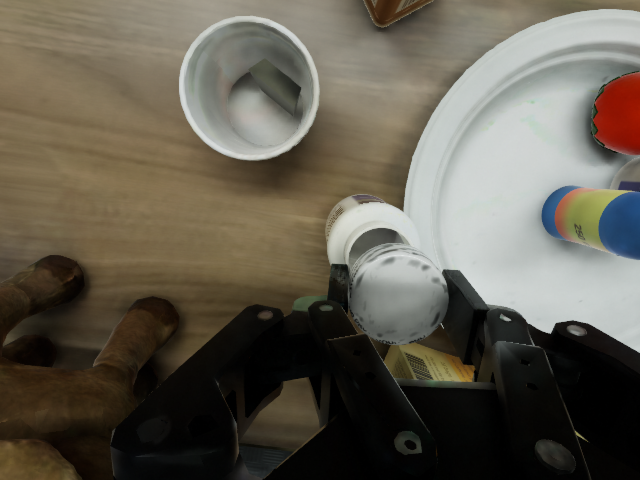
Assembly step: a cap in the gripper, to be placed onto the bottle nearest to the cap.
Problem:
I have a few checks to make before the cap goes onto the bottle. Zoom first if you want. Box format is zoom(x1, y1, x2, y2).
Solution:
zoom(300, 180, 470, 350)
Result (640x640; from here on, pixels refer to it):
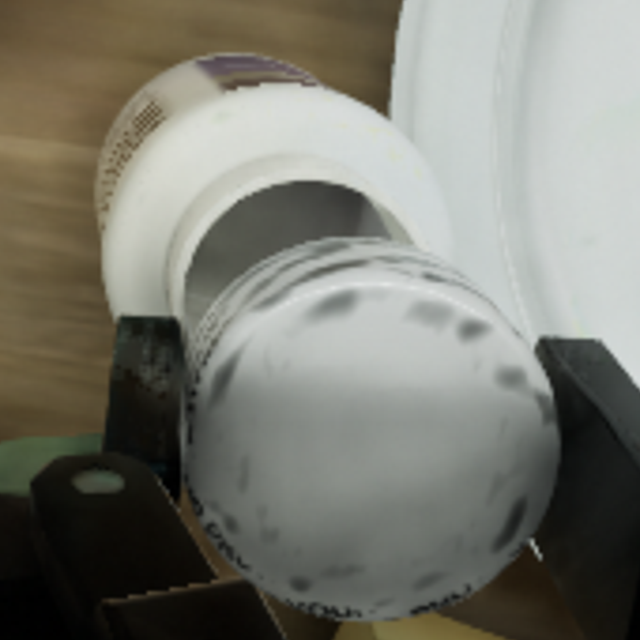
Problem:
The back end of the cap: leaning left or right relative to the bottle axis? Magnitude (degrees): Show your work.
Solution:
Leading end at (348, 396)
10 mm back along its center line: (361, 428)
If it were straight, that would be at (366, 424)
The difference has a component of 4.6 px left
At about 9.3 px/mm, that's 4.6 / 9.3 = 0.5 mm
Its back end leans asin(0.5 / 10) = 3° that way, so its leading end points right
=> Left, 3°
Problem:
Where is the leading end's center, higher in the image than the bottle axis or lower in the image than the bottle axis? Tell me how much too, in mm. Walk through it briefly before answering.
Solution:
Leading end at (348, 396), bottle at (304, 301)
Gap along the axis ≈ 5.4 mm
Pushed straight on, it lands at (340, 383)
Its miss has a component of 82.4 px down in the image
Scale that way ≈ 8.28 px/mm
Offset = 82.4 / 8.28 = 10.0 mm
=> Lower, 10.0 mm
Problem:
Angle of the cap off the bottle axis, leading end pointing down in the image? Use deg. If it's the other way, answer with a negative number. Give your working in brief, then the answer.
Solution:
Leading end at (348, 396)
10 mm back along its center line: (361, 428)
If it were straight, that would be at (366, 424)
The difference has a component of 3.7 px down in the image
At about 8.91 px/mm, that's 3.7 / 8.91 = 0.4 mm
Its back end leans asin(0.4 / 10) = 2° that way, so its leading end points up in the image
=> -2
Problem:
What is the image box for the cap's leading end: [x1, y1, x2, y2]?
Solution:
[179, 234, 519, 551]
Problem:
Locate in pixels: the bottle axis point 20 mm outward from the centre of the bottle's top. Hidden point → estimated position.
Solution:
(335, 346)
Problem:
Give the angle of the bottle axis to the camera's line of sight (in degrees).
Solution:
16°
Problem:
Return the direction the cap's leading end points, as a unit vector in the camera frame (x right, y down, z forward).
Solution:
[0.05, -0.23, 0.97]
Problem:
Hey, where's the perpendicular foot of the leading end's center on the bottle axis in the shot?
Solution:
(312, 312)
